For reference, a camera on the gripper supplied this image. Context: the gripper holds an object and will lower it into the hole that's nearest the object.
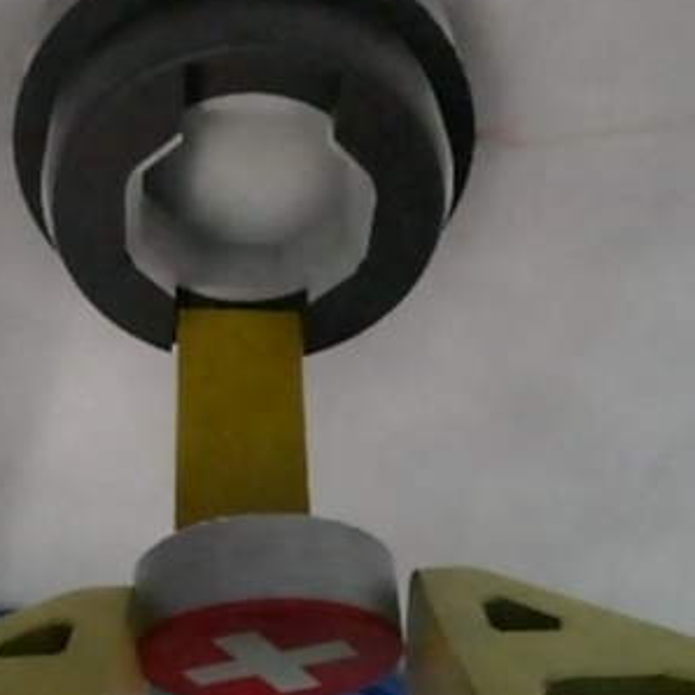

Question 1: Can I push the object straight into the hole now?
Not yet. Swing the object's rear end 13 deg toward the viewer, pivoting on its leading end. Shift the object 1 mm to the right and 10 mm toward the viewer. Then guide it straight in.
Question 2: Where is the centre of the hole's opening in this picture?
(250, 208)
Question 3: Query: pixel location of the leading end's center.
(264, 570)
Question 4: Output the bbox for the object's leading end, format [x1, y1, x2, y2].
[134, 511, 394, 619]
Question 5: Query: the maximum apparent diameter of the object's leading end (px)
261
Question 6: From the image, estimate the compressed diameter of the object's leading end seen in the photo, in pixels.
108
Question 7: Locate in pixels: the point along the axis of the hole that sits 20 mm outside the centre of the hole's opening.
(259, 337)
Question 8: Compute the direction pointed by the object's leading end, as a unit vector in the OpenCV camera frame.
[-0.04, -0.80, 0.59]
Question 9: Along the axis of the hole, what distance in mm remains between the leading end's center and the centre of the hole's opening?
39 mm
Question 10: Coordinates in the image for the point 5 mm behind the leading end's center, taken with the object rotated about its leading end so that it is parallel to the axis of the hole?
(267, 620)
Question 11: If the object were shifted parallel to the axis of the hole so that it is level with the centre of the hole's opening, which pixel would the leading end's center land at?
(247, 281)
